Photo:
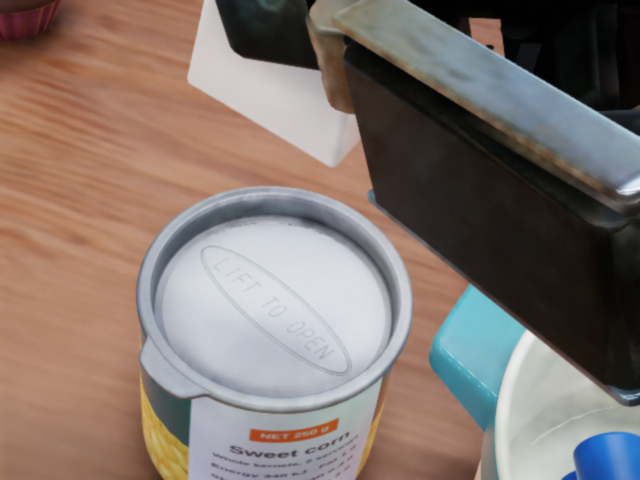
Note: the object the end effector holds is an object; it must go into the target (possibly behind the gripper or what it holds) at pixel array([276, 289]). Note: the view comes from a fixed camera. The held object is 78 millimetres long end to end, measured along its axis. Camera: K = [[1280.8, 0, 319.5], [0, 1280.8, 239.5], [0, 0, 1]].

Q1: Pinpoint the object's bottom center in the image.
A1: (306, 78)

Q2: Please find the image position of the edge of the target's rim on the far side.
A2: (287, 196)

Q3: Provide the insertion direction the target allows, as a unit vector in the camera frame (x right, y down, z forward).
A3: [-0.10, 0.63, 0.77]

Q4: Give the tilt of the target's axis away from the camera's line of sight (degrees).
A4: 37

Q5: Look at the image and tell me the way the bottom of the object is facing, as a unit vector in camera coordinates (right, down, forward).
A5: [-0.16, 0.60, 0.78]

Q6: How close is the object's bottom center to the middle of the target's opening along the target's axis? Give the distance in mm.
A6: 65.7 mm

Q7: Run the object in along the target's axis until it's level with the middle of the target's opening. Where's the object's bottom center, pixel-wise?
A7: (282, 277)

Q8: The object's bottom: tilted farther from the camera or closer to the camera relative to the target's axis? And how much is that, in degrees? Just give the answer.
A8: 1° farther

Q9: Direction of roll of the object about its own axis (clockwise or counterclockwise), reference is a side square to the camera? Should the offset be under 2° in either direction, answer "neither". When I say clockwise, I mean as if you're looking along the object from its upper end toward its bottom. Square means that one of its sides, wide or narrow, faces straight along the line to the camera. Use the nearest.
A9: clockwise

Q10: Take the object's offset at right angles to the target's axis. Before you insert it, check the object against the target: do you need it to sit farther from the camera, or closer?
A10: Closer

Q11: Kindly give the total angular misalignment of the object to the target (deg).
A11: 4
